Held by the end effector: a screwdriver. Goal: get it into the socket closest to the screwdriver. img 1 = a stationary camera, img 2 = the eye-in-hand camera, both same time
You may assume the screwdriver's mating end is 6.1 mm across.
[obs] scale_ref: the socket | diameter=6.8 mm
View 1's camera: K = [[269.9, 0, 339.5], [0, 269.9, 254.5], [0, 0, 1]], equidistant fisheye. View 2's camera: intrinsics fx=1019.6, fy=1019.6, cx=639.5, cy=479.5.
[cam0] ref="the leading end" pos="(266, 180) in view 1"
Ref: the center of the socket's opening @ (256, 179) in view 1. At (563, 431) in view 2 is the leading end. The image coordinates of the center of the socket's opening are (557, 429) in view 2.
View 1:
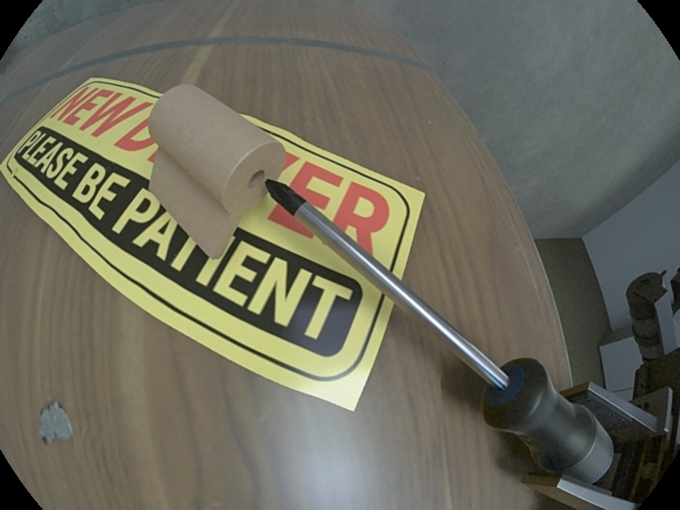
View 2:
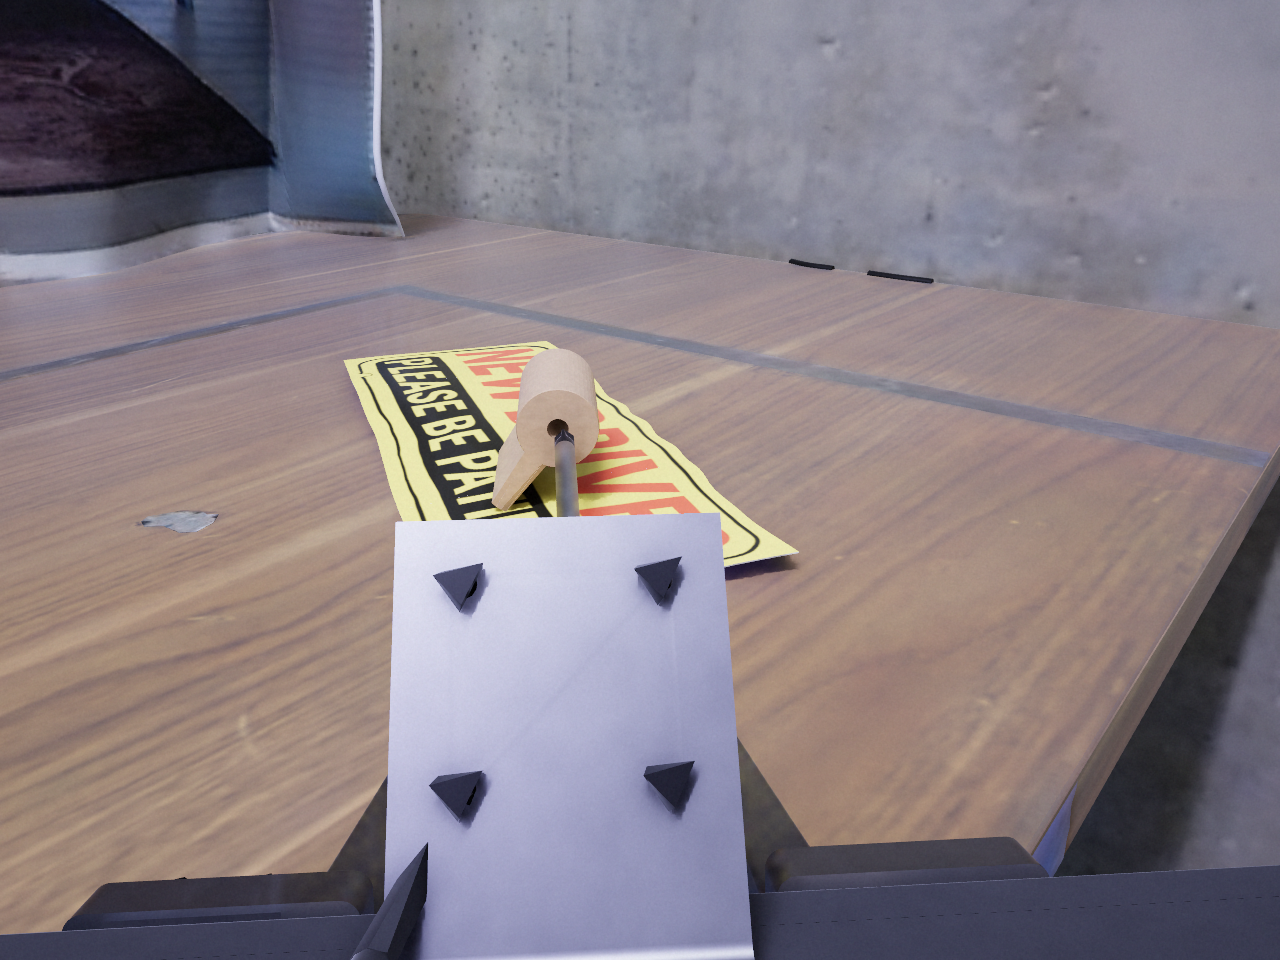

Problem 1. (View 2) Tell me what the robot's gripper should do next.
Swing the screwdriver's rear end 3° towards the camera, pivoting on its leading end. Move the screwdriver 1.8 mm left. Then push it straight in.
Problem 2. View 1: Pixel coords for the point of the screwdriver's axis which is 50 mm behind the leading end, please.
(397, 292)
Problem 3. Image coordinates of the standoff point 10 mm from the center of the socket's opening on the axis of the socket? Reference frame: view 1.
(280, 198)
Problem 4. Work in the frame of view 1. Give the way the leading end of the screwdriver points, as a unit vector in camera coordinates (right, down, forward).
[-0.76, -0.65, 0.03]
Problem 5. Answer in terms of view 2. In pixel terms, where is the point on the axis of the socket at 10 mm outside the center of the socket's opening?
(557, 440)
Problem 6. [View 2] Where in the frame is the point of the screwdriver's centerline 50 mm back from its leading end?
(567, 504)
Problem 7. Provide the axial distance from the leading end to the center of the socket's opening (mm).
2.5 mm
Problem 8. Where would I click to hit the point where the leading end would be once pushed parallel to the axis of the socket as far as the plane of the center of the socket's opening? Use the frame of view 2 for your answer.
(563, 428)
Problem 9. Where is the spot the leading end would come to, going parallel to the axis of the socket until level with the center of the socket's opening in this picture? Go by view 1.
(260, 176)
